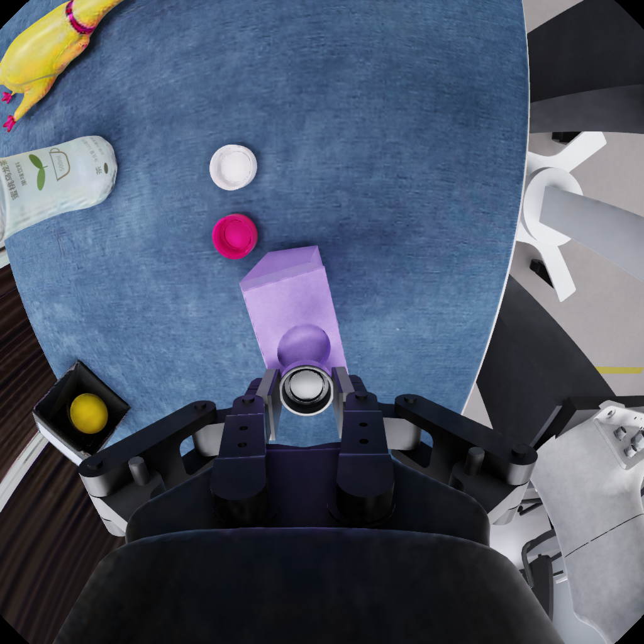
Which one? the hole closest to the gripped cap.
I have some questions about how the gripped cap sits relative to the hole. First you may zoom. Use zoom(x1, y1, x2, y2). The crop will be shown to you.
zoom(200, 280, 390, 470)
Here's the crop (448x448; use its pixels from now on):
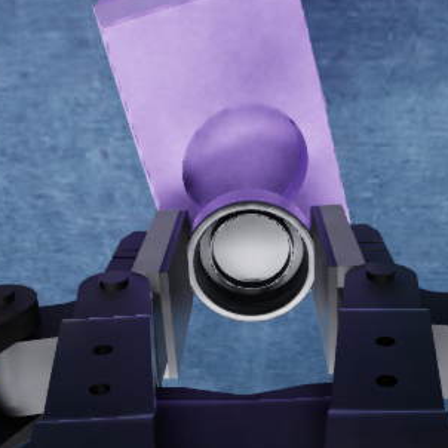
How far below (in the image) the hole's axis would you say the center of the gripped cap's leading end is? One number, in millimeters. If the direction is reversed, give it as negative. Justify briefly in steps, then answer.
Leading end at (251, 246), hole at (246, 166)
Gap along the axis ≈ 4.7 mm
Pushed straight in, it lands at (245, 237)
Its miss has a component of 70.5 px toward the bottom of the picture
Scale that way ≈ 3.93 px/mm
Offset = 70.5 / 3.93 = 17.9 mm
Answer: 17.9
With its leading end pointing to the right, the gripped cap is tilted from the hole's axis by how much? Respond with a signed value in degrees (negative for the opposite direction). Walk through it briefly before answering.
Leading end at (251, 246)
10 mm back along its center line: (251, 263)
If it were straight, that would be at (263, 265)
The difference has a component of 12.0 px to the left
At about 4.45 px/mm, that's 12.0 / 4.45 = 2.7 mm
Its tail end leans asin(2.7 / 10) = 16° that way, so its leading end points to the right
Answer: 16
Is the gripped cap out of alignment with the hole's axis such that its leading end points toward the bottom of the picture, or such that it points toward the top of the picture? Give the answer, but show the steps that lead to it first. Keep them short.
Leading end at (251, 246)
10 mm back along its center line: (251, 263)
If it were straight, that would be at (263, 265)
The difference has a component of 3.4 px toward the top of the picture
At about 3.98 px/mm, that's 3.4 / 3.98 = 0.9 mm
Its tail end leans asin(0.9 / 10) = 5° that way, so its leading end points toward the bottom of the picture
Answer: down
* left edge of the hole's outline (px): (182, 173)
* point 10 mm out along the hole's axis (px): (259, 182)
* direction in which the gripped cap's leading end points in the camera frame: [-0.05, -0.18, 0.98]
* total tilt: 16°
